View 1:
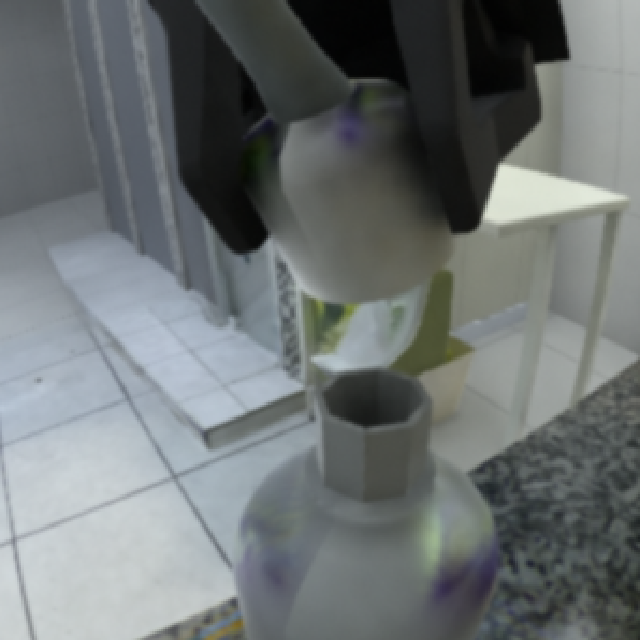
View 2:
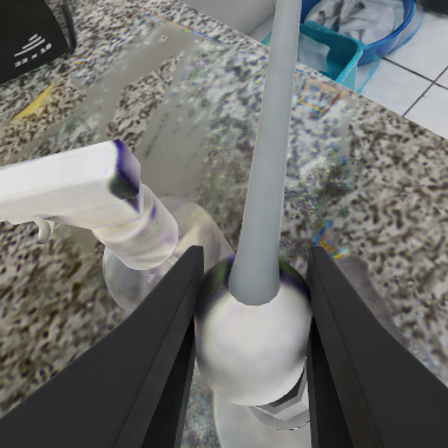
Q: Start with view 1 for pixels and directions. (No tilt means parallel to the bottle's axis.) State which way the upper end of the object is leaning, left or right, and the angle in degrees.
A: Left, 16 degrees
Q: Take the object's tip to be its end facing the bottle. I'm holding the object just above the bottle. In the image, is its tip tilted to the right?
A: Yes
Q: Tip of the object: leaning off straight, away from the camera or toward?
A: Away
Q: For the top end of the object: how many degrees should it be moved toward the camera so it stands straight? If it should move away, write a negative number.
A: -18°
